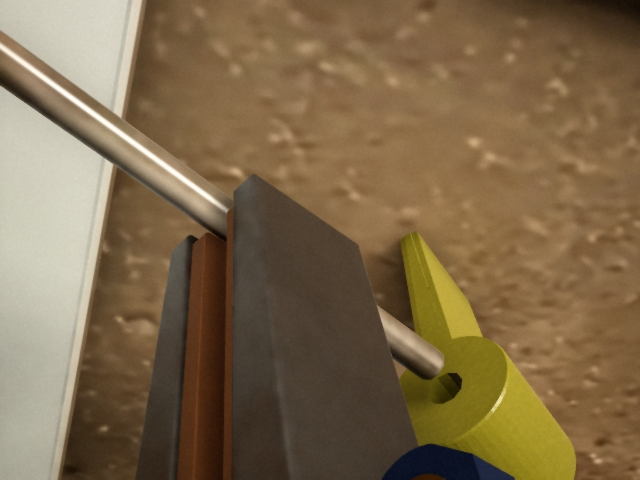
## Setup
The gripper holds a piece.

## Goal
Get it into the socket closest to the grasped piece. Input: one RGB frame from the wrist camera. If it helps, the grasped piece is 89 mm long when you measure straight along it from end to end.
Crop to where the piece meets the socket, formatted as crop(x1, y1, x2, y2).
crop(340, 280, 520, 460)
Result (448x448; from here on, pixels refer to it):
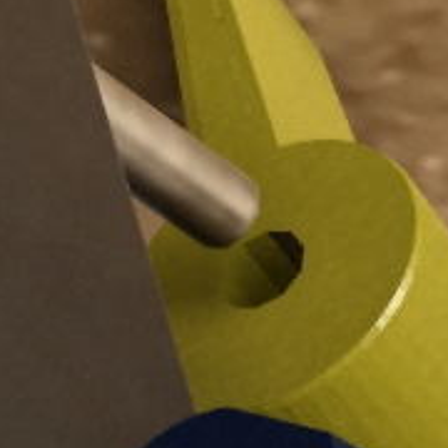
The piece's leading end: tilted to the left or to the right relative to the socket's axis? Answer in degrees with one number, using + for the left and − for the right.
-12
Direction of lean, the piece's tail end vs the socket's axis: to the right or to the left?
left
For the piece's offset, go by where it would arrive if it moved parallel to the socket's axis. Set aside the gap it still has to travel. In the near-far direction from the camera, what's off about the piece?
It's too near the camera.
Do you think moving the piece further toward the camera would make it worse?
Yes
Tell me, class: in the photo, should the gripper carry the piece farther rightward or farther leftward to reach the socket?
It should carry it farther leftward.
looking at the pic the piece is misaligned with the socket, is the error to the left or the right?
to the right
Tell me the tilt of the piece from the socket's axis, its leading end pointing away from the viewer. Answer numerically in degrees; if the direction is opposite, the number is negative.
+2
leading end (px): [231, 215]
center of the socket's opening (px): [261, 269]
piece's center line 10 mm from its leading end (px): [134, 146]
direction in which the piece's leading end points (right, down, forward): [0.73, 0.54, 0.42]
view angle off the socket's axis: 51 deg
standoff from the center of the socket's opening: 9.2 mm
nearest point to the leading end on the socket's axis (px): [197, 190]
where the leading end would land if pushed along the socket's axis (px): [296, 295]
